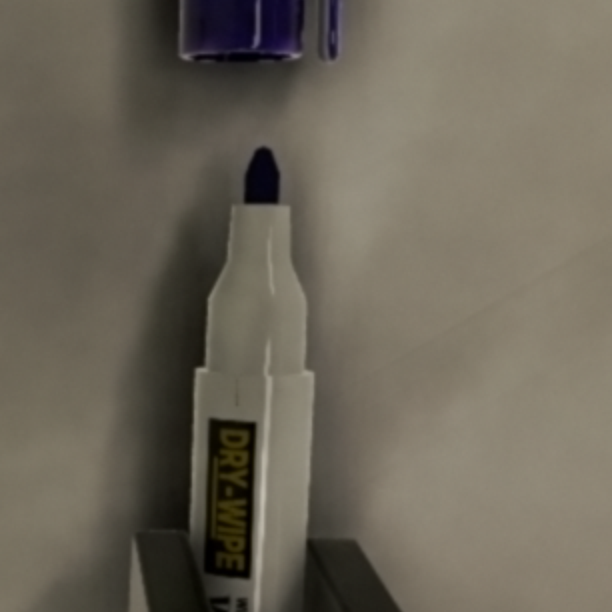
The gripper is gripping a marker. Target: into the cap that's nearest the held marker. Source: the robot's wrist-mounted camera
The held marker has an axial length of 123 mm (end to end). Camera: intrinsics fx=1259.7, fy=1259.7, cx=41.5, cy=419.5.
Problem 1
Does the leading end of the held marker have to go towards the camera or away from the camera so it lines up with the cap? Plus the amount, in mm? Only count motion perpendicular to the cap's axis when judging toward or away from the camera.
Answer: Can't tell exactly from this view: somewhere between 1 mm towards and 10 mm away. I'd look again from closer, or from another side.
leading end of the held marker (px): (263, 145)
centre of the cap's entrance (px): (240, 56)
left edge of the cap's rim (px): (188, 56)
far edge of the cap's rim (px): (240, 61)
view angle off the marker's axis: 84°
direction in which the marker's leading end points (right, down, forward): [0.02, -0.99, -0.12]
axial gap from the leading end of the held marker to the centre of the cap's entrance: 11 mm
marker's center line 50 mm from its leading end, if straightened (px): (248, 528)
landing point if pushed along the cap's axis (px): (267, 53)
